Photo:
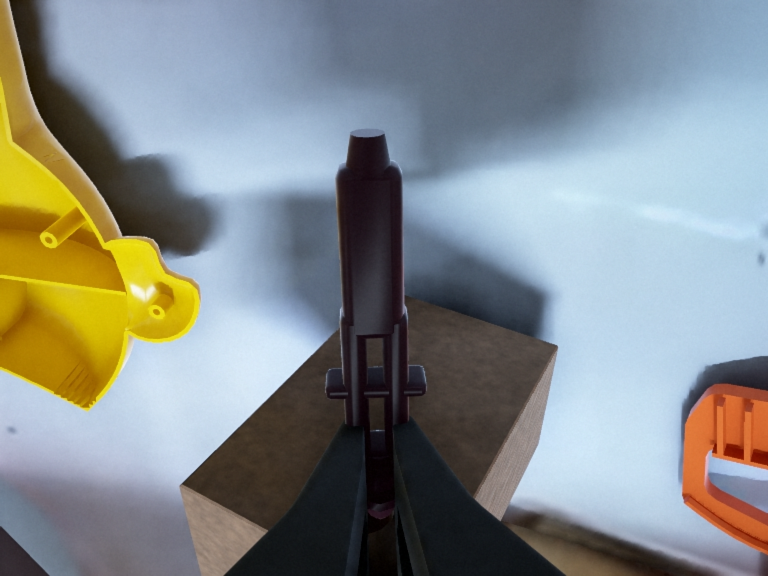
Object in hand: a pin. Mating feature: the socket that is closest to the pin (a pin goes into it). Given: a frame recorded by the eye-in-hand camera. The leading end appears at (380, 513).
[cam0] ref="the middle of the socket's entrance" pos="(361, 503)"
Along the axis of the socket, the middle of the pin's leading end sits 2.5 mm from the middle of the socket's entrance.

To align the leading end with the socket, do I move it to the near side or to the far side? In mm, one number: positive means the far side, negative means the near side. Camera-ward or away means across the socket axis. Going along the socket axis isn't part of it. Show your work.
Leading end at (380, 513), socket at (361, 503)
Gap along the axis ≈ 2.5 mm
Pushed straight in, it lands at (380, 522)
Its miss has a component of 19.5 px to the near side
Scale that way ≈ 4.73 px/mm
Offset = 19.5 / 4.73 = 4.1 mm
Answer: 4.1
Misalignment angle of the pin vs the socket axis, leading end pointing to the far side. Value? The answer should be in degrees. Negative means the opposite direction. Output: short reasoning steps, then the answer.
If it were straight, the pin would be seen about 37° from end-on
It's seen about 47° from end-on
Its tail end leans 47 - 37 = 10° to the far side, so its leading end points to the near side
Answer: -10
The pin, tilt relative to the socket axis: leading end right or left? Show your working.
Leading end at (380, 513)
50 mm back along its center line: (371, 245)
If it were straight, that would be at (382, 274)
The difference has a component of 11.0 px left
At about 7.29 px/mm, that's 11.0 / 7.29 = 1.5 mm
Its tail end leans asin(1.5 / 50) = 2° that way, so its leading end points right
Answer: Right
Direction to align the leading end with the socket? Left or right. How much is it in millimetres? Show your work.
Leading end at (380, 513), socket at (361, 503)
Gap along the axis ≈ 2.5 mm
Pushed straight in, it lands at (380, 522)
Its miss has a component of 18.7 px right
Scale that way ≈ 5.6 px/mm
Offset = 18.7 / 5.6 = 3.3 mm
Answer: Left, 3.3 mm
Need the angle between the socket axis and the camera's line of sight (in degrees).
38°
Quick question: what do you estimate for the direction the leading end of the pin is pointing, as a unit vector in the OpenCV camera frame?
[0.02, 0.91, 0.42]
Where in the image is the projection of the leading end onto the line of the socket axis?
(361, 494)
